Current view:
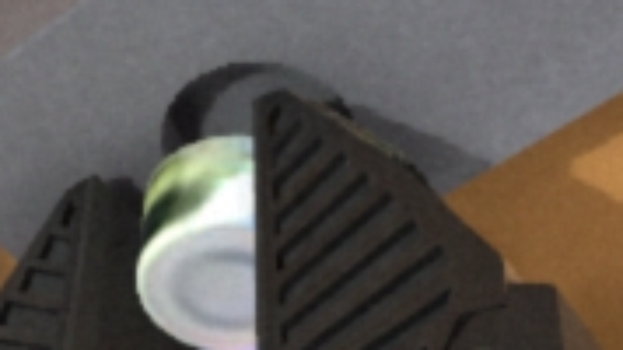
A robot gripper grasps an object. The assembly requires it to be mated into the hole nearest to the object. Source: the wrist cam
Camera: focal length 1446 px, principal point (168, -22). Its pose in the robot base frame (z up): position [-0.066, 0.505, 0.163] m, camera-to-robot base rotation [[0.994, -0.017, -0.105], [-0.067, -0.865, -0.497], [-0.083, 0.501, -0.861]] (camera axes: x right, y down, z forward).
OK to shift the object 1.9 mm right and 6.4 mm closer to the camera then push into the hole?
No. Swing the object's rear end 6° closer to the camera, pivoting on its leading end. Then make that move, and slide it straight in.
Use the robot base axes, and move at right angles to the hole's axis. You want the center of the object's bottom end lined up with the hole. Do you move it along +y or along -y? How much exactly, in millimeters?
+y, 6.2 mm
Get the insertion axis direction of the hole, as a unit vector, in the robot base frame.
[0.00, 0.00, -1.00]
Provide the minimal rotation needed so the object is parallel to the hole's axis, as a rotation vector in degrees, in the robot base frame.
[-6, 0, 0]
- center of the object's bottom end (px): (240, 198)
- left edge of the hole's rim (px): (160, 137)
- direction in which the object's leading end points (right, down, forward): [0.07, -0.59, 0.80]
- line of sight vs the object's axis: 45°
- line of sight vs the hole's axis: 37°
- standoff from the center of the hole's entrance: 2.9 mm
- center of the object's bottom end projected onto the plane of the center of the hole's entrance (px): (241, 184)
